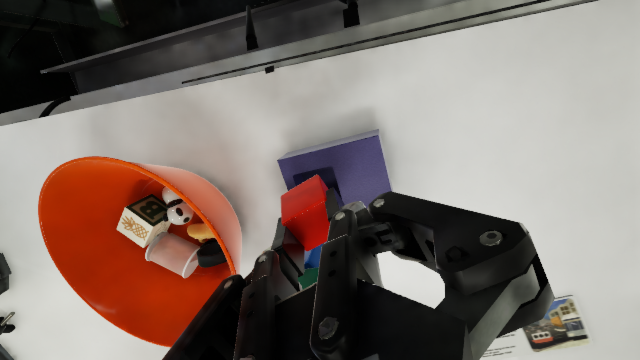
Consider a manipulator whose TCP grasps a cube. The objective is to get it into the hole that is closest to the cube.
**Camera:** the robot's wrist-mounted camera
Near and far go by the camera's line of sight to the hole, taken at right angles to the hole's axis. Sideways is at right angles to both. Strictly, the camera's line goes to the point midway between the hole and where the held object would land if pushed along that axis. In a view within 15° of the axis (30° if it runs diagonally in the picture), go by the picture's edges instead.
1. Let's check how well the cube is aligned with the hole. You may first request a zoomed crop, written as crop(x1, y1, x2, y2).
crop(260, 160, 360, 260)
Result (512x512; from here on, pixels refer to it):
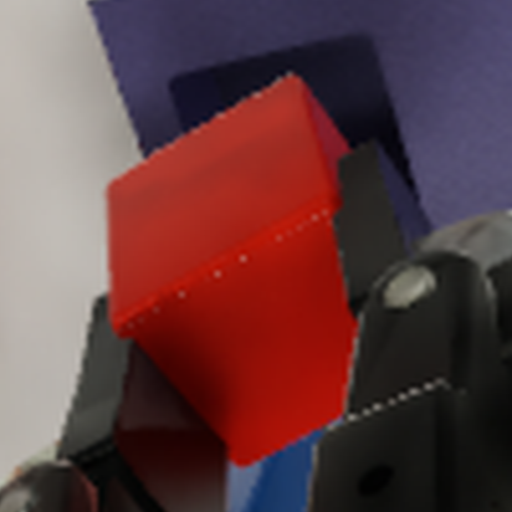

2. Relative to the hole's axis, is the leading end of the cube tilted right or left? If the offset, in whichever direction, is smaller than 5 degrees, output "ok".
Left

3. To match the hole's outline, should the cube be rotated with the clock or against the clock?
with

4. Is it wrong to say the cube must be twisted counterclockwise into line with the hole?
Yes

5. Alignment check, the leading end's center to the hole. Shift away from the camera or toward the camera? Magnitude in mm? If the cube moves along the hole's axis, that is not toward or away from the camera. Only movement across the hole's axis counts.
Toward, 1.1 mm

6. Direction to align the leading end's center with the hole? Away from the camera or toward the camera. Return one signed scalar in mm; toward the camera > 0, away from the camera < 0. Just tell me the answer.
1.1

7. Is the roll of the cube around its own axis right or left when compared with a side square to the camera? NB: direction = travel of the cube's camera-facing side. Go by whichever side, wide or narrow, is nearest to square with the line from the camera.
Left

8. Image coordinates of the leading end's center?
[254, 202]

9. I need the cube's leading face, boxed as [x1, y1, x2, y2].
[99, 66, 402, 325]

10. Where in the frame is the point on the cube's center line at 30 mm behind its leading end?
[283, 348]

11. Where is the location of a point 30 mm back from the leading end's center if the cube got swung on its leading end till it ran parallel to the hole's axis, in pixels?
[187, 314]

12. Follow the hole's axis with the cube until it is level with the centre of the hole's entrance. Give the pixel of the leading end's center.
[284, 153]
